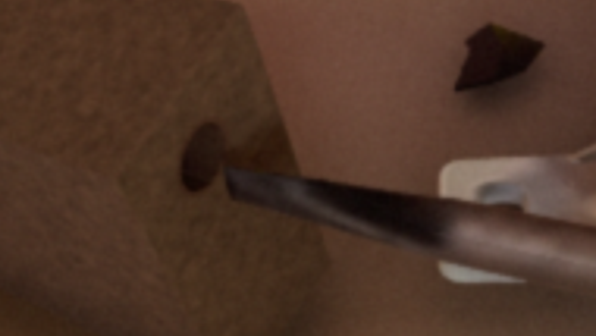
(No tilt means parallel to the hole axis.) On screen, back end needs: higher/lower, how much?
Lower, 6°
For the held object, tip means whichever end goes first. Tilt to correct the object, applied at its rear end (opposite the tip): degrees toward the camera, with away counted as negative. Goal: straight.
7°
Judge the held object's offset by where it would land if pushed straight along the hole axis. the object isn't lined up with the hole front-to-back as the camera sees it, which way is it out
back, away from the camera
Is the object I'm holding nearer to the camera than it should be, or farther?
It's farther than it should be.
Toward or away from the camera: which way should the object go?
Toward the camera
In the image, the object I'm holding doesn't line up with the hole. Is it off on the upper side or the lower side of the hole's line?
lower
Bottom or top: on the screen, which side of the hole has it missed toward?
bottom
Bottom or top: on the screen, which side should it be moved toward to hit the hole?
top
